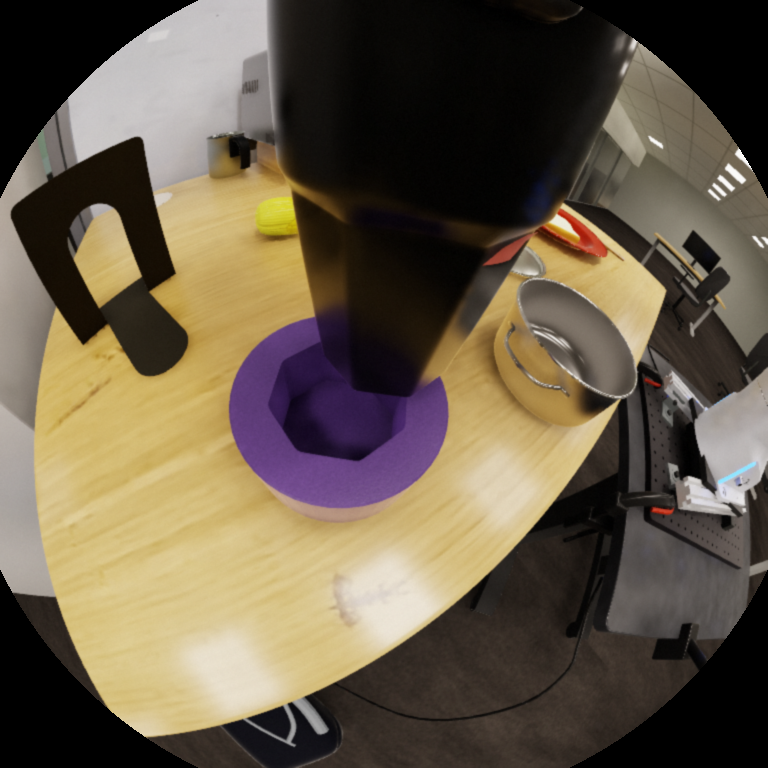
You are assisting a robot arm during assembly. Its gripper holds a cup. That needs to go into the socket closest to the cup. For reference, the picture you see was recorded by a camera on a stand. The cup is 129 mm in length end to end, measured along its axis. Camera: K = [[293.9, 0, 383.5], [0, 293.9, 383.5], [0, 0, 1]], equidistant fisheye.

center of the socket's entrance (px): [339, 392]
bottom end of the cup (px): [386, 343]
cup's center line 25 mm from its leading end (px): [395, 300]
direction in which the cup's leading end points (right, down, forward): [-0.11, 0.52, 0.85]
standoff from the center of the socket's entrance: 20 mm
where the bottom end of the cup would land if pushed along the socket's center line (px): [379, 371]
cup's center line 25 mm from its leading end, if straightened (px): [398, 298]

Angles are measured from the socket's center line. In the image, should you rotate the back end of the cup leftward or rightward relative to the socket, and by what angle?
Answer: Rightward, 3°

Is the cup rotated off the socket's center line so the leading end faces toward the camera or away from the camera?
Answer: away

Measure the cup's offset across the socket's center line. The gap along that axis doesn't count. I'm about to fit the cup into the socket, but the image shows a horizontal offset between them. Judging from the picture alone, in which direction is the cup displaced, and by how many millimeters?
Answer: Right, 16 mm.

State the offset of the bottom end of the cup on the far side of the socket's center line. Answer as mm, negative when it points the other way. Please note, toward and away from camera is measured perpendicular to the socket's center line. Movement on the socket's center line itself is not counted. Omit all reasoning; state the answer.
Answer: +15

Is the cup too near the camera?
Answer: No
